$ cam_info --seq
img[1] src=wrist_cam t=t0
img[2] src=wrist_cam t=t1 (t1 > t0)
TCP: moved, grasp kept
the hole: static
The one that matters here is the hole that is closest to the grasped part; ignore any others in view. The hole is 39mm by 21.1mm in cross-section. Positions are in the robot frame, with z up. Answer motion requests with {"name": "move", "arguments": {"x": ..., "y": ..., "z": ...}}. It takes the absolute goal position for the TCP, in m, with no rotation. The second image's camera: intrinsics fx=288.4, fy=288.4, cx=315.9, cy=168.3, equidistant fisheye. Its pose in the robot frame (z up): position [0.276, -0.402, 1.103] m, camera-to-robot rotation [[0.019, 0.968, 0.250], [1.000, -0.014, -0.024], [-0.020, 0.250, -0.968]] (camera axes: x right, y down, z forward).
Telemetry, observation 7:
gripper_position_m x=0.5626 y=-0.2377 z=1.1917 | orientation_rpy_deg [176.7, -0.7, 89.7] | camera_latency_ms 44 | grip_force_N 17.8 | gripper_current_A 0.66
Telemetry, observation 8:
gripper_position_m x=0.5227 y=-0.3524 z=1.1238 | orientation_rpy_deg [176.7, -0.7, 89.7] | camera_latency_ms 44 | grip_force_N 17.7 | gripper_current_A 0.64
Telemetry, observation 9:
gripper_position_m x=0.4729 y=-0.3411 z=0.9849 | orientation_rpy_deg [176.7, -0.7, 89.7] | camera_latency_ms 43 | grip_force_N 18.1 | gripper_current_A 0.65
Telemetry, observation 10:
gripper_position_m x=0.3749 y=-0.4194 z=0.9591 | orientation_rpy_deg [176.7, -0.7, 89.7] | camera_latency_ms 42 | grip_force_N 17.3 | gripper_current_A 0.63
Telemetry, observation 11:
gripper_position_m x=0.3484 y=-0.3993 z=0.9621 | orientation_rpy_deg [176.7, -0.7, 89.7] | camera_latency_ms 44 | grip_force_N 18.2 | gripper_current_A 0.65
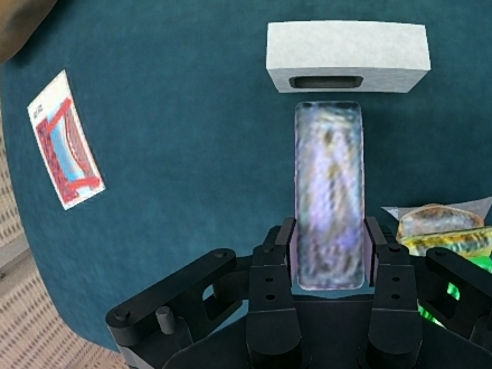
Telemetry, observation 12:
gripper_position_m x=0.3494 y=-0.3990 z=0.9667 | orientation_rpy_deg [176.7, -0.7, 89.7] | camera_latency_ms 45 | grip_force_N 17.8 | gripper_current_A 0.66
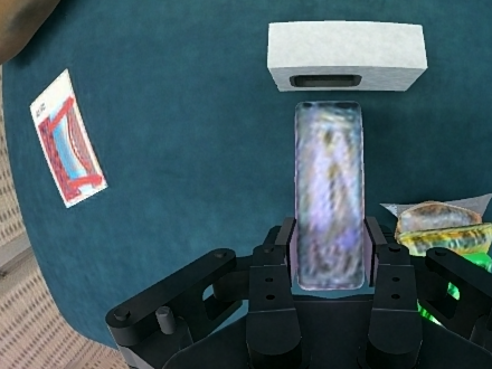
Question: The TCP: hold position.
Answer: {"name": "move", "arguments": {"x": 0.3494, "y": -0.3990, "z": 0.9667}}
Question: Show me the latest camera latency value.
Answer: 45 ms
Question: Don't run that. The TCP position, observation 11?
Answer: x=0.3484 y=-0.3993 z=0.9621
